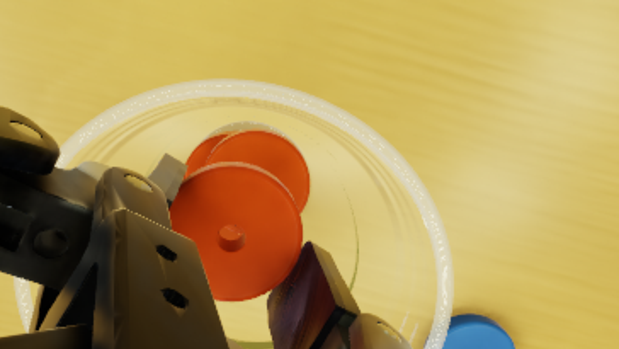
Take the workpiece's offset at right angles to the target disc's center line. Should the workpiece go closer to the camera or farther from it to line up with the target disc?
Closer

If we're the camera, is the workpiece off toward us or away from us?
away from us

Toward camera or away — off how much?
3.1 mm away from the camera.

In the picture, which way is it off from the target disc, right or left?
left

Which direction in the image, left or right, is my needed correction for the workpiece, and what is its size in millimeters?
Right, 5.5 mm

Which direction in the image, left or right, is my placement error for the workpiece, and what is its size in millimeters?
Left, 5.5 mm
